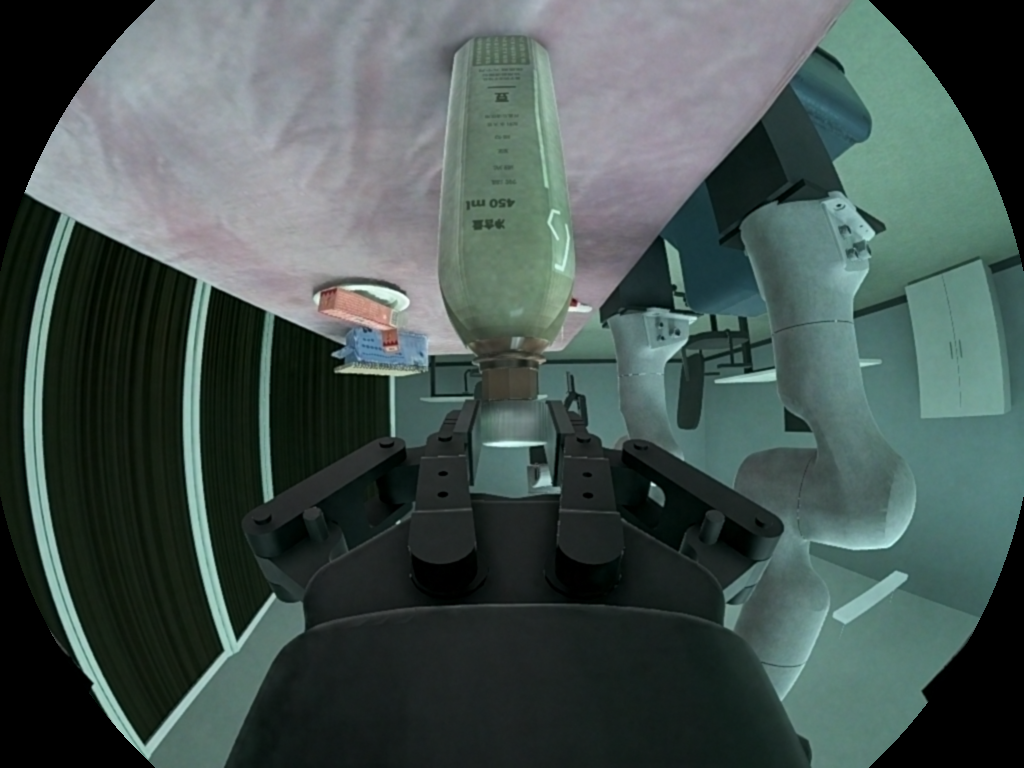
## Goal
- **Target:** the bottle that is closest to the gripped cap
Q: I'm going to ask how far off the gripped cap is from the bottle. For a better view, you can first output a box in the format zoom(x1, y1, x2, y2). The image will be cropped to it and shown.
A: zoom(480, 360, 590, 470)
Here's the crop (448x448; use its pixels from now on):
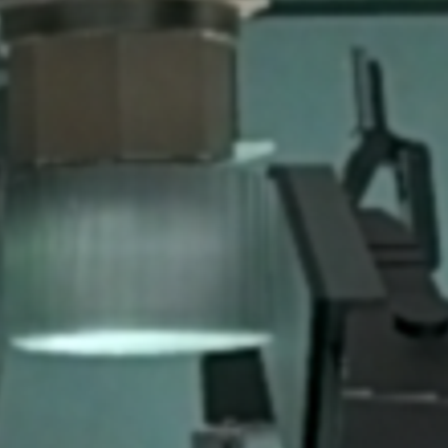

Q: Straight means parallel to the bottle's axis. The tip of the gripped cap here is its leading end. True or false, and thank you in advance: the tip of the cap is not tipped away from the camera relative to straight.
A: False
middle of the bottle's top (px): (123, 163)
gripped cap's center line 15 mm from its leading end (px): (141, 331)
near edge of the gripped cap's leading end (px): (140, 161)
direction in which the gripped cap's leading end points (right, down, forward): [-0.01, -0.97, 0.23]
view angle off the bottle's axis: 88°
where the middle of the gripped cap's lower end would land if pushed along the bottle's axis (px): (139, 163)
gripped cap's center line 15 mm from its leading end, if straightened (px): (143, 331)
